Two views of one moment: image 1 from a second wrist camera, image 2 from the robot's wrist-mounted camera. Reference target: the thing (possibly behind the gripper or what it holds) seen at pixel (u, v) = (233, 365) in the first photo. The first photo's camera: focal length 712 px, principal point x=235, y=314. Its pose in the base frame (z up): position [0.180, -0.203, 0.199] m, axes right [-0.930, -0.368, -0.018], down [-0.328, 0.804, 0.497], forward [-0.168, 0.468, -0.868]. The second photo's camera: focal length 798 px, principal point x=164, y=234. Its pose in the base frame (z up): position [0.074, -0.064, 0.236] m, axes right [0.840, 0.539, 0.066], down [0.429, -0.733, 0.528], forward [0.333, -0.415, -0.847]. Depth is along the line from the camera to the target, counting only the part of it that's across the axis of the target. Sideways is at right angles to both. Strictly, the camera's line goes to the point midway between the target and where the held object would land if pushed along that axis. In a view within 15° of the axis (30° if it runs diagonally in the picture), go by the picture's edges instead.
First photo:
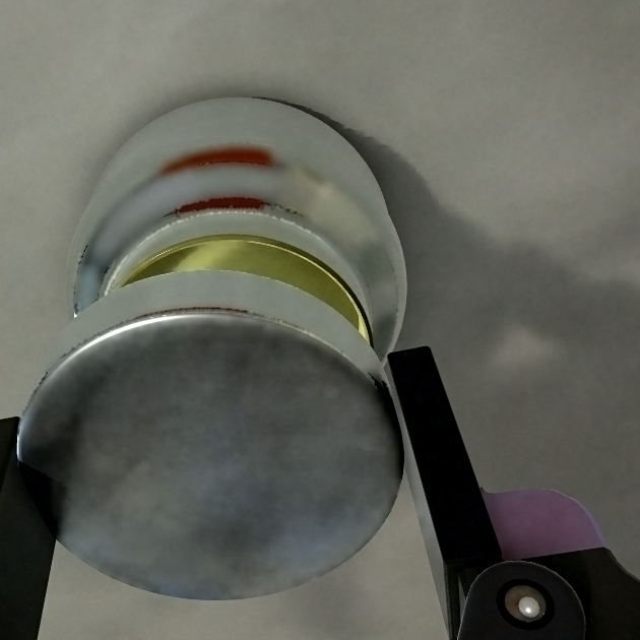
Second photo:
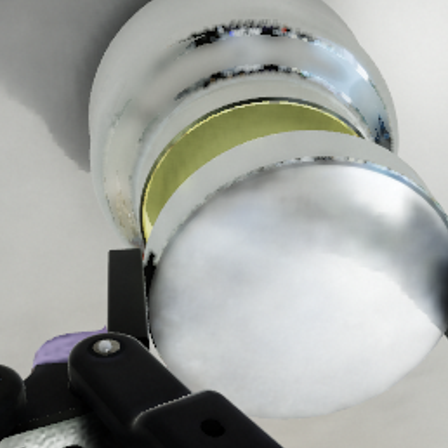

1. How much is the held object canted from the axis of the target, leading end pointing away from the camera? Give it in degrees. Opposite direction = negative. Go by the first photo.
-1
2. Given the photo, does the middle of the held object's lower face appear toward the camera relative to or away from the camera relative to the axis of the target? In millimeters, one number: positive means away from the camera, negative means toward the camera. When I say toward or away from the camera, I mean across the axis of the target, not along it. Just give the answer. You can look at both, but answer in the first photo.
-0.5
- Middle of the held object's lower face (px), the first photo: x=213, y=427
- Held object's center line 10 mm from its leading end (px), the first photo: x=210, y=465
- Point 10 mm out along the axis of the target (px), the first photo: x=232, y=394
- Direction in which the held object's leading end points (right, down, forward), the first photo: [0.01, -0.51, 0.86]
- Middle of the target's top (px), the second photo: x=262, y=213
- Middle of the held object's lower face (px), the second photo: x=292, y=268
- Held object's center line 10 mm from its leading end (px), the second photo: x=302, y=295
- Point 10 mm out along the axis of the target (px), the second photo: x=270, y=236
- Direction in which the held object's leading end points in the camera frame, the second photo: [-0.07, -0.51, 0.86]
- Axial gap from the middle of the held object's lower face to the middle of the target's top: 20.9 mm
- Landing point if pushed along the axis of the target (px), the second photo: x=274, y=218
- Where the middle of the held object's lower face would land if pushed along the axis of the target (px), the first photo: x=217, y=362
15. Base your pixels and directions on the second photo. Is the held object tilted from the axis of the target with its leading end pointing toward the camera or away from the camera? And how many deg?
Away, 1 degree
